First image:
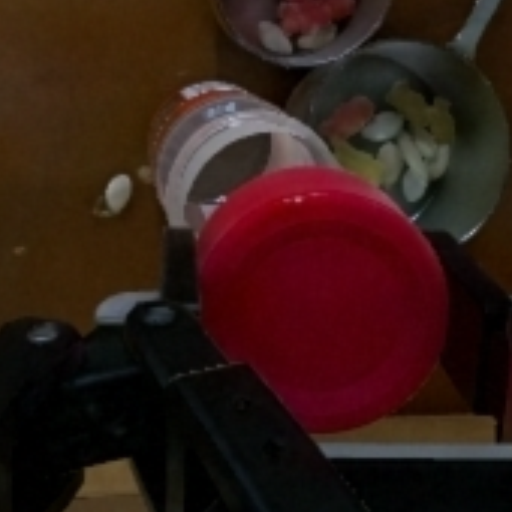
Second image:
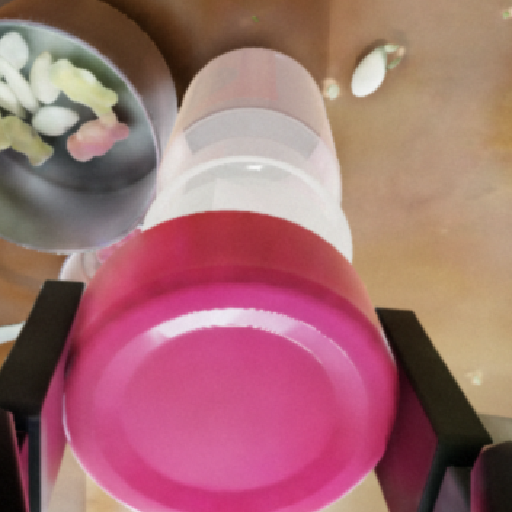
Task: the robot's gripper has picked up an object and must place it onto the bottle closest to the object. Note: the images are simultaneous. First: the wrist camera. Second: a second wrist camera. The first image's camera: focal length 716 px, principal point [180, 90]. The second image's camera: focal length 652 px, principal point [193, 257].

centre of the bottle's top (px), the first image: [257, 202]
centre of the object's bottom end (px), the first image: [305, 279]
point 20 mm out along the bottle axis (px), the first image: [272, 220]
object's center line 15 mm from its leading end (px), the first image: [318, 308]
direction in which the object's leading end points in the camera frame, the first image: [0.00, -0.14, 0.99]
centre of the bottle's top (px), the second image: [243, 264]
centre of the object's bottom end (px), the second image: [224, 344]
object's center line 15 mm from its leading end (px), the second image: [228, 400]
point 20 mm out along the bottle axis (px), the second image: [241, 313]
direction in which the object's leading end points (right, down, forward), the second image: [0.01, -0.47, 0.88]
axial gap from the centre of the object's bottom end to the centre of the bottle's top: 41 mm
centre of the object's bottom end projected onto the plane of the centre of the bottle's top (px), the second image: [234, 234]
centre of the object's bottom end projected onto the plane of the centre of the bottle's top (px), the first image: [268, 229]
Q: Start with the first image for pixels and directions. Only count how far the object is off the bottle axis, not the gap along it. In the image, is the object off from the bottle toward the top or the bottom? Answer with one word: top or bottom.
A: bottom
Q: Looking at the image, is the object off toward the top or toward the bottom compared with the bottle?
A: It's off toward the bottom of the image.
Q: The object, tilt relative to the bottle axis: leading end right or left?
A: right
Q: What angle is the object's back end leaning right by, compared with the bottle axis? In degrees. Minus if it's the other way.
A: -5
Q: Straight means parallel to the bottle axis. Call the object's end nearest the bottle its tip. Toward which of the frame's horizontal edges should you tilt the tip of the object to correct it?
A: Toward the bottom edge
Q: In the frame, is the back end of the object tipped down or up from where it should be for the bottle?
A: down
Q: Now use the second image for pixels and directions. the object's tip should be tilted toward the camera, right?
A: yes
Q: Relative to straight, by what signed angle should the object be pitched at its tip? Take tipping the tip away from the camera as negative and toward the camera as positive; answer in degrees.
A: +3°
